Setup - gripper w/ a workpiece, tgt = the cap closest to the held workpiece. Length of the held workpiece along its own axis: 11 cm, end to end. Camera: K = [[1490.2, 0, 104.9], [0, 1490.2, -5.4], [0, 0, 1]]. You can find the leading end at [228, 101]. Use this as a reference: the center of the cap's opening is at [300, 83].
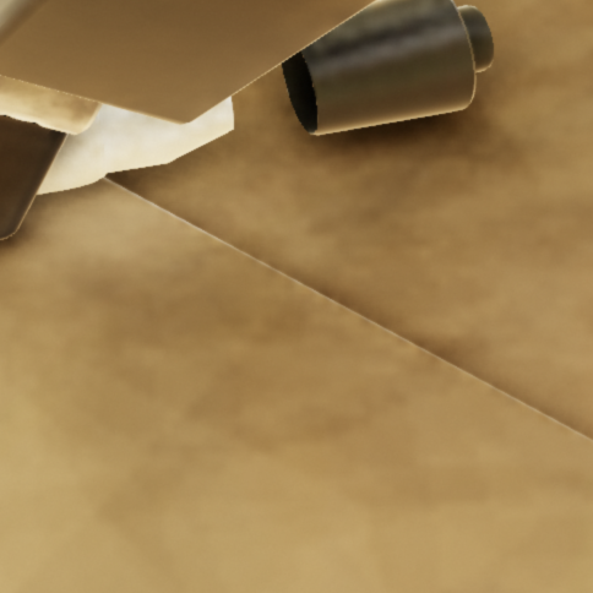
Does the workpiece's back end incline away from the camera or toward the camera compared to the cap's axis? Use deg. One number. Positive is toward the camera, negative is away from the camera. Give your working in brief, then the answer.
Leading end at [228, 101]
10 mm back along its center line: [158, 112]
If it were straight, that would be at [160, 119]
The difference has a component of 1.0 px away from the camera
At about 1.14 px/mm, that's 1.0 / 1.14 = 0.9 mm
Its back end leans asin(0.9 / 10) = 5° that way, so its leading end points toward the camera
Final answer: -5

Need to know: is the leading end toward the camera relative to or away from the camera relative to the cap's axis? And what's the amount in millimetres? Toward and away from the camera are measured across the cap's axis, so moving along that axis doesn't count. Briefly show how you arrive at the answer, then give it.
Leading end at [228, 101], cap at [300, 83]
Gap along the axis ≈ 10.9 mm
Pushed straight in, it lands at [300, 82]
Its miss has a component of 0.7 px toward the camera
Scale that way ≈ 1.79 px/mm
Offset = 0.7 / 1.79 = 0.4 mm
Final answer: toward, 0.4 mm

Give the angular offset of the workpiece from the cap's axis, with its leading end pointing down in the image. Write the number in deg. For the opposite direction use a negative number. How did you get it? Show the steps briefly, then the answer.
Leading end at [228, 101]
10 mm back along its center line: [158, 112]
If it were straight, that would be at [160, 119]
The difference has a component of 6.9 px up in the image
At about 7.13 px/mm, that's 6.9 / 7.13 = 1.0 mm
Its back end leans asin(1.0 / 10) = 6° that way, so its leading end points down in the image
Final answer: 6
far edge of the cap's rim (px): [288, 86]
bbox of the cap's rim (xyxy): [282, 34, 319, 133]
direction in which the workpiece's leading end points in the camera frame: [0.99, -0.15, 0.05]
